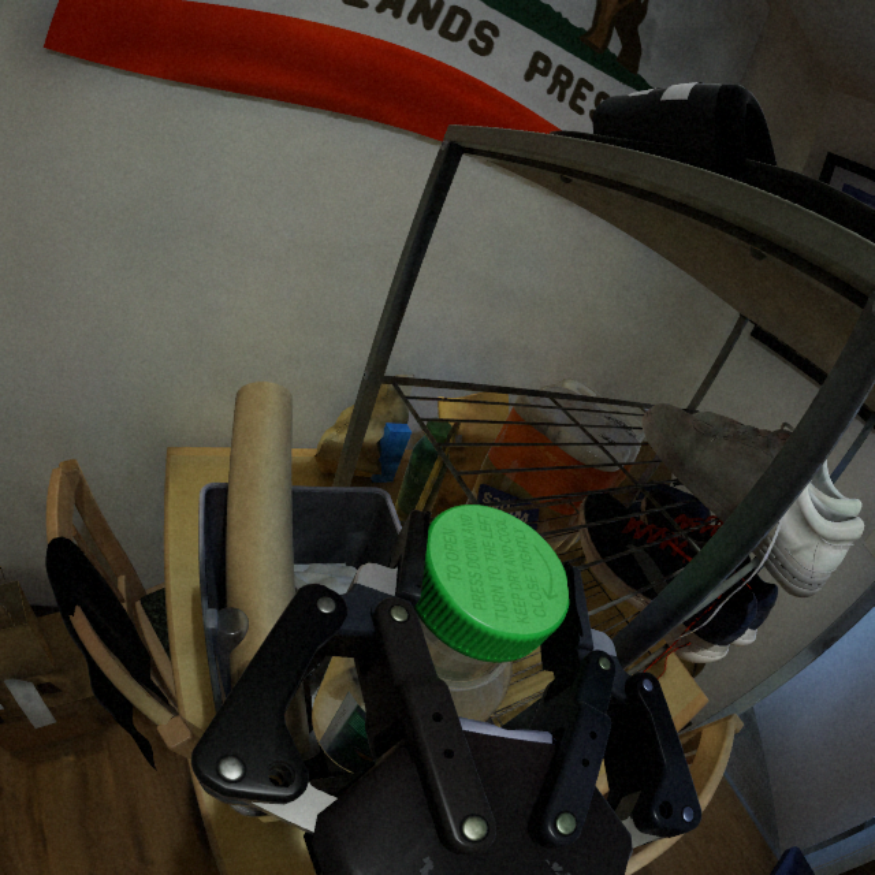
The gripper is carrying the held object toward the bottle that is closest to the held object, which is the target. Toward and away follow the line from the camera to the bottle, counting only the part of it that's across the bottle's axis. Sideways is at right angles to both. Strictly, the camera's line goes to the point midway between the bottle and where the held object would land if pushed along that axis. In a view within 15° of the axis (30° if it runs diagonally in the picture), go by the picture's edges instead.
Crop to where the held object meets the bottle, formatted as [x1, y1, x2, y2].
[330, 420, 620, 710]
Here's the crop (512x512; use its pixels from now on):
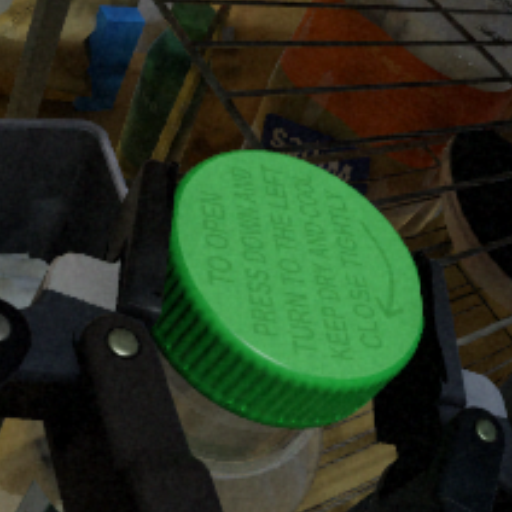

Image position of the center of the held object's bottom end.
(267, 302)

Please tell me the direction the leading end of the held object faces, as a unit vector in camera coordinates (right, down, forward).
[-0.40, 0.75, 0.52]

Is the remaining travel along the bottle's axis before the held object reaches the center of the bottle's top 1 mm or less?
no

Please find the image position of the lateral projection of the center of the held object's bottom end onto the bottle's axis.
(260, 306)

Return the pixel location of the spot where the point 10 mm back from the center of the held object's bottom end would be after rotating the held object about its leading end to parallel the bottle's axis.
(287, 273)

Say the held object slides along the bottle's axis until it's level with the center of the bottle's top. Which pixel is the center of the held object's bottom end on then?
(251, 323)

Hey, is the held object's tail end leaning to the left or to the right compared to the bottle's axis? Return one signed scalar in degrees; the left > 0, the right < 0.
-3.8

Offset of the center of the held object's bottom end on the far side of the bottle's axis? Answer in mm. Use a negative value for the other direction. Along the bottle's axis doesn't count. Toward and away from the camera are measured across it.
+2.1

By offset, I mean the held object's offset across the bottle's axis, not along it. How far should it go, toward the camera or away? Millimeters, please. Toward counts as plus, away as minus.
+2.1 mm
